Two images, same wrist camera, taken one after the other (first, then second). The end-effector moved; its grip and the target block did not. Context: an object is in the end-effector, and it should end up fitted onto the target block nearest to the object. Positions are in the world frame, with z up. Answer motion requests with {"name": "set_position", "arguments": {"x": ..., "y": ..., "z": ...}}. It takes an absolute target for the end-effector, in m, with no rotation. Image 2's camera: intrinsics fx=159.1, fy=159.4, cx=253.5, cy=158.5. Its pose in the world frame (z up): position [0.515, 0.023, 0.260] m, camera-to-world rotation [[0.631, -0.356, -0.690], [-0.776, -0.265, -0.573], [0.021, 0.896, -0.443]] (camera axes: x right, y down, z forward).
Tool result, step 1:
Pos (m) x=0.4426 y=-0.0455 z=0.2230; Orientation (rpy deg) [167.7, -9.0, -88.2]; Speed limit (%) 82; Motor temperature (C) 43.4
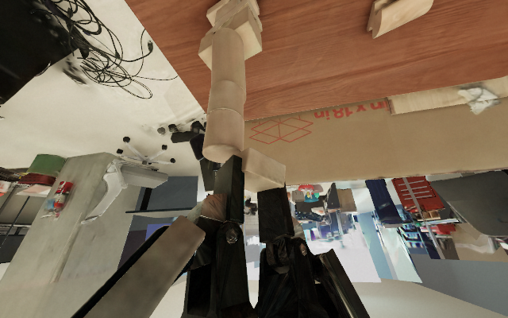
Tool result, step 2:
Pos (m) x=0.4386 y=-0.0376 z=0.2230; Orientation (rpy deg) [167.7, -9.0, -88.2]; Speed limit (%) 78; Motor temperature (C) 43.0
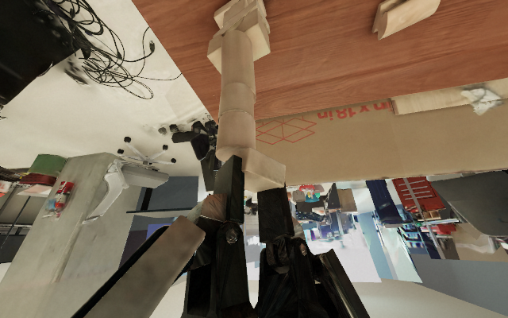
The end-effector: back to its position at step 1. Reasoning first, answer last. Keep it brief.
Now at x=0.4386 y=-0.0376 z=0.2230
Move by x=0.0040 y=-0.0079 z=0.0000
x: 0.4386 + 0.0040 = 0.4426
y: -0.0376 - 0.0079 = -0.0455
z: 0.2230 + 0.0000 = 0.2230
Answer: {"name": "set_position", "arguments": {"x": 0.4426, "y": -0.0455, "z": 0.2230}}
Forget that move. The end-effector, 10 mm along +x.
{"name": "set_position", "arguments": {"x": 0.4486, "y": -0.0376, "z": 0.2230}}
